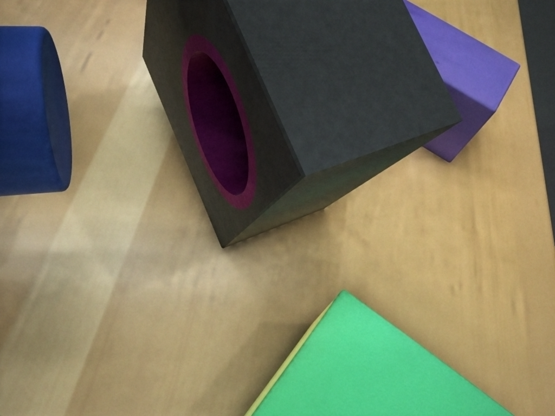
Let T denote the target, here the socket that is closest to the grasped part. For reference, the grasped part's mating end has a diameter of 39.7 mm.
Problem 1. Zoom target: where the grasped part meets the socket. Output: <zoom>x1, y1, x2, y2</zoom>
<zoom>0, 0, 340, 340</zoom>
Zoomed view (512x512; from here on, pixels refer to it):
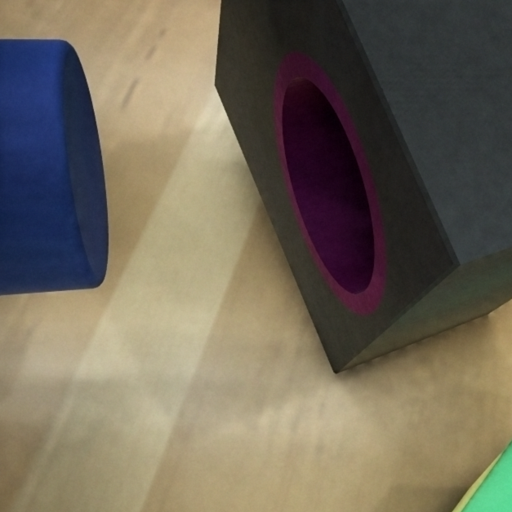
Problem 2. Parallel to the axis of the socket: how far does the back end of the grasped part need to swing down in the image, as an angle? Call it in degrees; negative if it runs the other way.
13
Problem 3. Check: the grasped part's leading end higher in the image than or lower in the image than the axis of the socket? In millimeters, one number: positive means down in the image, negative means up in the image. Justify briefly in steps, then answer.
Leading end at (89, 168), socket at (324, 190)
Gap along the axis ≈ 39.8 mm
Pushed straight in, it lands at (311, 115)
Its miss has a component of 75.7 px up in the image
Scale that way ≈ 5.36 px/mm
Offset = 75.7 / 5.36 = 14.1 mm
Answer: -14.1
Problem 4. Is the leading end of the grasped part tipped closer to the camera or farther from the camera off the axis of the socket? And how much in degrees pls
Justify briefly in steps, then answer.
If it were straight, the grasped part would be seen about 88° from end-on
It's seen about 98° from end-on
Its back end leans 98 - 88 = 10° farther from the camera, so its leading end points closer to the camera
Answer: 10° closer
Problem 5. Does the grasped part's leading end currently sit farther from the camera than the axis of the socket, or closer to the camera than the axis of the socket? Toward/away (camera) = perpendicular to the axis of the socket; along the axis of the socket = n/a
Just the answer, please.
Closer
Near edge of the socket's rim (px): (365, 186)
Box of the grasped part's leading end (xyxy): [62, 40, 109, 287]
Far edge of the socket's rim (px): (293, 194)
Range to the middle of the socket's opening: 14.3 cm
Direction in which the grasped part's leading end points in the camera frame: [0.96, -0.09, 0.27]
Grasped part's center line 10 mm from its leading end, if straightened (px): (24, 183)
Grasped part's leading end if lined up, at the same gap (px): (117, 249)
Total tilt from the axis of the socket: 16°
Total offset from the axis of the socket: 14.9 mm
